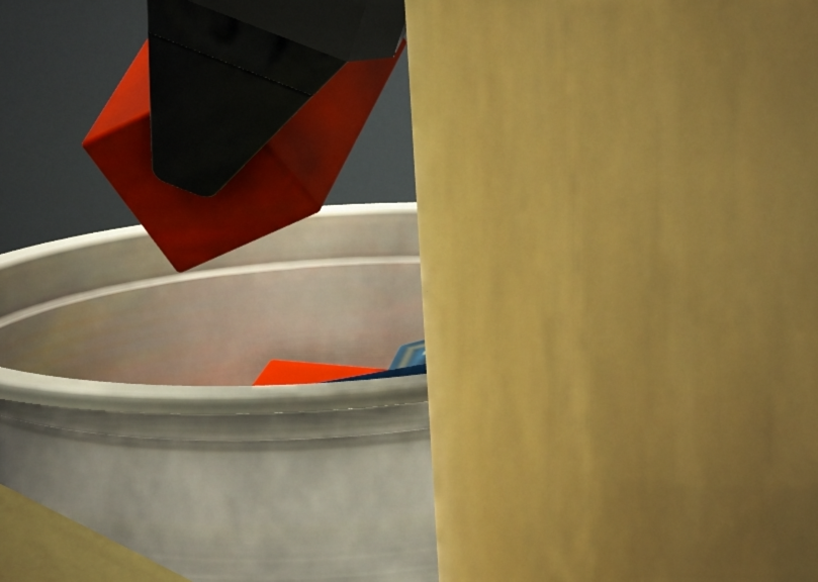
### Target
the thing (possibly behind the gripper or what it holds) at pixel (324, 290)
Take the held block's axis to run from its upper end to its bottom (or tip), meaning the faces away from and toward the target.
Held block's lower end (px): [296, 156]
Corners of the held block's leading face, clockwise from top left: [273, 104], [409, 42], [321, 212], [177, 276]
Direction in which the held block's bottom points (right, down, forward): [0.52, 0.78, 0.36]
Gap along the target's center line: 24 mm
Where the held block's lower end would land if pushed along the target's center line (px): [305, 291]

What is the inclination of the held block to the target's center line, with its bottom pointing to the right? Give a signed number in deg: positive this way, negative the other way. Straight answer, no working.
29

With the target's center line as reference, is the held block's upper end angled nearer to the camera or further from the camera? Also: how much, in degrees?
10° nearer
